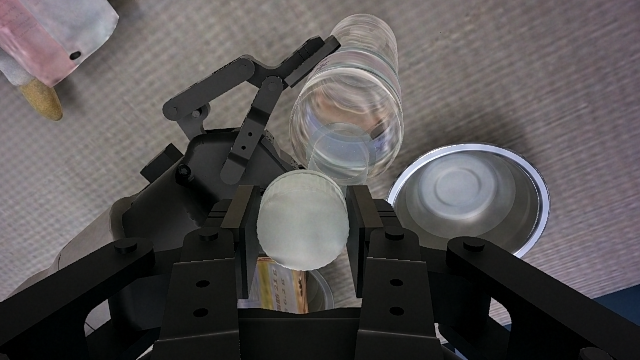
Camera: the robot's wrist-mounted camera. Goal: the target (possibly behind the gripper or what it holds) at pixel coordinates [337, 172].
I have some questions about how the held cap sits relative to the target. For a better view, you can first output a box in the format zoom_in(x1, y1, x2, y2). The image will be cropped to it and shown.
zoom_in(220, 130, 400, 310)
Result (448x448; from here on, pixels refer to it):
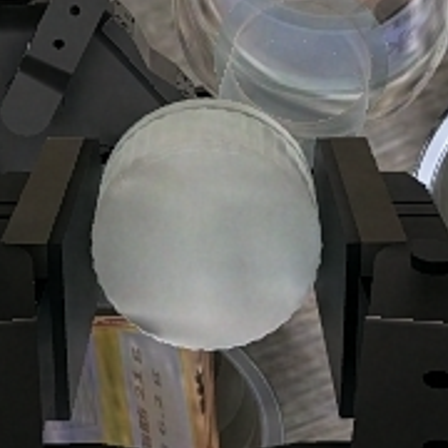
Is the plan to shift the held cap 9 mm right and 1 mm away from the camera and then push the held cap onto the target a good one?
No. Tilt the held cap's back end 5.4° left and 11.6° away from the camera, pivoting on its leading end. Then make that move, and guide it straight on.
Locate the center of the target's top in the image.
[292, 106]
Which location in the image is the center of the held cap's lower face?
[207, 201]
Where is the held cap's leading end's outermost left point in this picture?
[99, 180]
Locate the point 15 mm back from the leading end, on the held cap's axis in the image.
[205, 247]
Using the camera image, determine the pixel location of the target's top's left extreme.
[218, 89]
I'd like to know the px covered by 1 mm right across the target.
6.0
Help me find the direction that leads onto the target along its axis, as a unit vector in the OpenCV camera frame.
[0.12, -0.49, 0.86]
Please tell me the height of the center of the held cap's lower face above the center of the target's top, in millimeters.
34 mm
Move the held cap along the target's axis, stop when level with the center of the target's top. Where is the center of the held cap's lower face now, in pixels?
[238, 90]
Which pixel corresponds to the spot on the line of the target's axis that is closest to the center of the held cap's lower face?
[270, 220]
